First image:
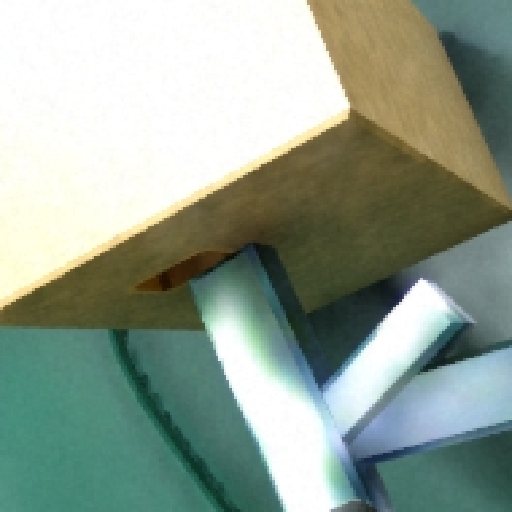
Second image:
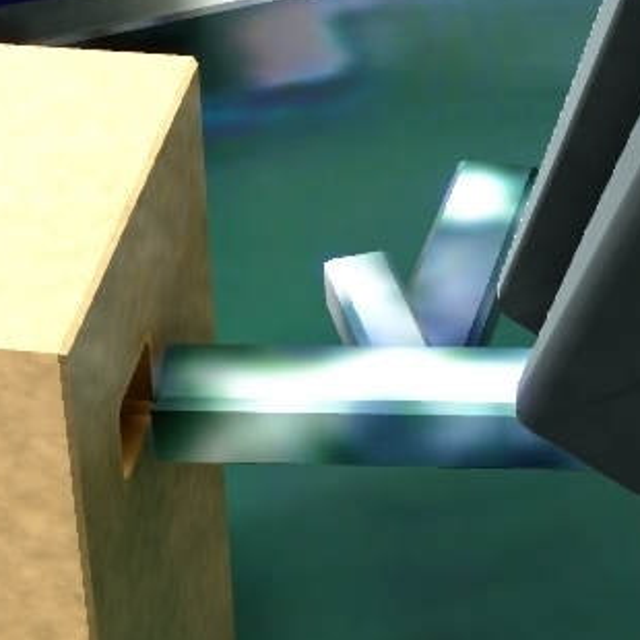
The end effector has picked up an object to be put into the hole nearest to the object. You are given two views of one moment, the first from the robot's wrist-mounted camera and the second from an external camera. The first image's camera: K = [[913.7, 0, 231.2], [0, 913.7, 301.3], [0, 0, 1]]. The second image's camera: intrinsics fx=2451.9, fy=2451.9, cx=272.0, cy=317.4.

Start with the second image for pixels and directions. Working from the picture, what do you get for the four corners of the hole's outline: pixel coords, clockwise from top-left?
[148, 336], [154, 410], [125, 485], [118, 410]
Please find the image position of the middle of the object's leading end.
[158, 402]
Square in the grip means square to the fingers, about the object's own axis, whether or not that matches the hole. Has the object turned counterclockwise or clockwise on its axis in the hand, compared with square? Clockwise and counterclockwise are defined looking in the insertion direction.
Clockwise
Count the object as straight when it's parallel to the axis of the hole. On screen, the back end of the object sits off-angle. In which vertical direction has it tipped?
Up
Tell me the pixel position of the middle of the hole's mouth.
[136, 410]
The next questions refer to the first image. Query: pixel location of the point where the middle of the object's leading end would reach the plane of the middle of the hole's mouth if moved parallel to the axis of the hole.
[228, 257]
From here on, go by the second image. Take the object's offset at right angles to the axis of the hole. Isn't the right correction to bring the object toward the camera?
Yes
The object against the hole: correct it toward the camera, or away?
toward the camera
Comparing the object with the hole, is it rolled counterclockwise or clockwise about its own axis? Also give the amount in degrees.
Counterclockwise, 1 degree
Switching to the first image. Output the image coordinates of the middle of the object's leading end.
[230, 262]
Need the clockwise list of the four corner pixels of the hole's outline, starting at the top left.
[129, 288], [205, 249], [239, 255], [166, 292]
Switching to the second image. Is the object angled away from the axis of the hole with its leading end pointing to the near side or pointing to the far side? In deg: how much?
0 degrees
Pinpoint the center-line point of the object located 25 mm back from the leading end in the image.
[452, 416]
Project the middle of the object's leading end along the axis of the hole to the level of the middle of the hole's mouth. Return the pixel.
[151, 401]
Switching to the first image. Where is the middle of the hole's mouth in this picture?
[185, 271]
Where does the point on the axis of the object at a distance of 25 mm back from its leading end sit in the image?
[313, 479]
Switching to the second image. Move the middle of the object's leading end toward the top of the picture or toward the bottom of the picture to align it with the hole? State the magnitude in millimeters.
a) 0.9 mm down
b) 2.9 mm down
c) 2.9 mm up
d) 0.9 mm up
a
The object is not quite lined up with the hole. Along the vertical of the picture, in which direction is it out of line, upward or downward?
Upward
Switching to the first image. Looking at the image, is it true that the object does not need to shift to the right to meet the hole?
Yes
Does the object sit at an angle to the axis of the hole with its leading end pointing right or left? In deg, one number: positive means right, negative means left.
-1
